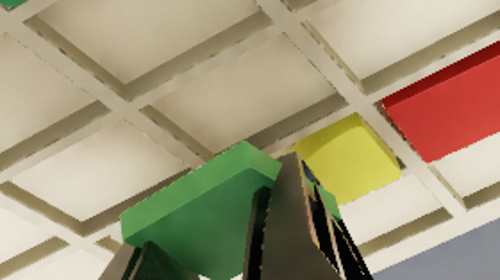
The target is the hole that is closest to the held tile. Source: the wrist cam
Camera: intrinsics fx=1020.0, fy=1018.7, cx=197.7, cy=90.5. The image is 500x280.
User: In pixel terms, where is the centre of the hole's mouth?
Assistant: (248, 107)

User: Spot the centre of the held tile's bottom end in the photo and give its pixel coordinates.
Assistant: (228, 204)

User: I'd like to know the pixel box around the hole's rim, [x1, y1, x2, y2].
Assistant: [139, 32, 349, 170]

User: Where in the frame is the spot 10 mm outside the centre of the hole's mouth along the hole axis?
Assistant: (263, 156)

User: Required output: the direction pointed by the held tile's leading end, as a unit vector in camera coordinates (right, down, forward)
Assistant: [-0.16, -0.78, 0.61]

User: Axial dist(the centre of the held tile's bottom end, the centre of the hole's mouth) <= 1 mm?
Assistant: No

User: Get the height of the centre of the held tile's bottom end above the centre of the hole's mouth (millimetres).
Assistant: 16

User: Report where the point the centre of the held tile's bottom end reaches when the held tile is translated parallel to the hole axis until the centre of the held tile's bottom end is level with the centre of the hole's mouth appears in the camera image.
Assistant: (206, 124)

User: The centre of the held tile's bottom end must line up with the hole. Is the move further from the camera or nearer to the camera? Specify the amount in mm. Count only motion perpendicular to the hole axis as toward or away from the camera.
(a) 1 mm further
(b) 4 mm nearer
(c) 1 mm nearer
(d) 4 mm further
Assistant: c

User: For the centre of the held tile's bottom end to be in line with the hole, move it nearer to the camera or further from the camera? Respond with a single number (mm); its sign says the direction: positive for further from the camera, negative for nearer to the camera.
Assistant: -1

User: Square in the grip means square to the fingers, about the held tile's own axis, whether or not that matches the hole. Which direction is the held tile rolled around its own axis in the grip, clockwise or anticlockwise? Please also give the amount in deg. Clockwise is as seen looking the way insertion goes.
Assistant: 9 deg anticlockwise

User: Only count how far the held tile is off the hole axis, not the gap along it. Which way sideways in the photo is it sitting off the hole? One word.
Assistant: left

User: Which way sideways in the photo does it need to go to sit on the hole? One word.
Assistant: right

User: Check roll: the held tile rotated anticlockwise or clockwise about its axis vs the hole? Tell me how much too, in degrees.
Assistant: 9 deg anticlockwise

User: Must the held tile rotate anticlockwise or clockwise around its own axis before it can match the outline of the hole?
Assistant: Clockwise

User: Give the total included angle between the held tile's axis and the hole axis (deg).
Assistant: 4
